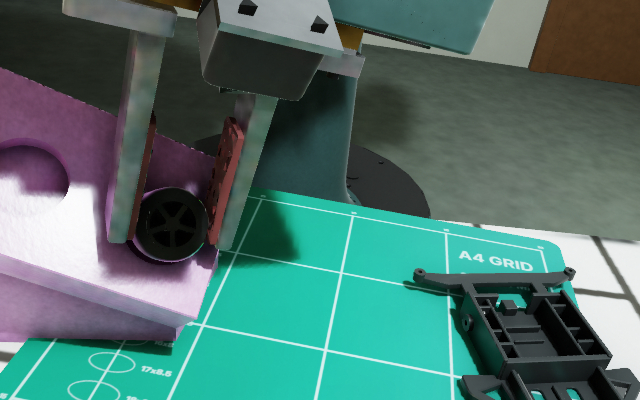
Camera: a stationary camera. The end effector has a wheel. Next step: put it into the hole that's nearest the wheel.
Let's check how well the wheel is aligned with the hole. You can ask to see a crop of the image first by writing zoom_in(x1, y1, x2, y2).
zoom_in(90, 180, 230, 320)
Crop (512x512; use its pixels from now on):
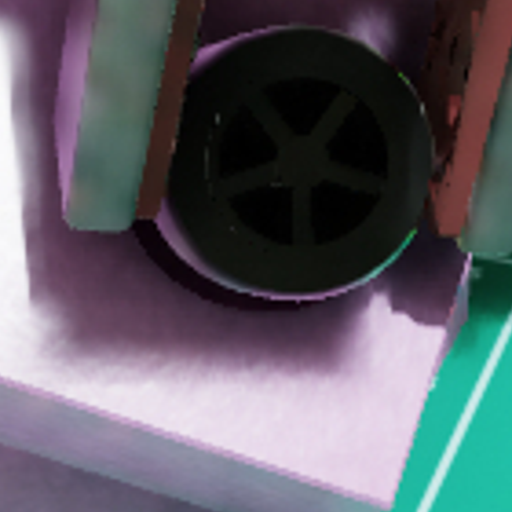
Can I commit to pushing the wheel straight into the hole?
No. Tilt the wheel's back end 13.9° toward the top of the picture, pivoting on its leading end. Then guide it straight in.
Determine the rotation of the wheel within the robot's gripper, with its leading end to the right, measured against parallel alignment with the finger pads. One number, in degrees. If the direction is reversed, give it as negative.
0.2
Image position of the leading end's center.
[276, 162]
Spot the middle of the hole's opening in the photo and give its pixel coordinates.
[265, 172]
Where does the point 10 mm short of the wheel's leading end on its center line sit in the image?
[300, 162]
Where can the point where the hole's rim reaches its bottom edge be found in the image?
[253, 312]
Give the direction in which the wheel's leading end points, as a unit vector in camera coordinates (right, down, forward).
[-0.44, 0.04, 0.90]
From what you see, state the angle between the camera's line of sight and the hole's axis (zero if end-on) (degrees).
18.3
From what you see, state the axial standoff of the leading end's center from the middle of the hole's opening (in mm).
3.7
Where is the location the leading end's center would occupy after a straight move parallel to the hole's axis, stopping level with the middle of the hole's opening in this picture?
[268, 172]
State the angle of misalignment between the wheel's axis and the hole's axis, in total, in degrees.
13.9
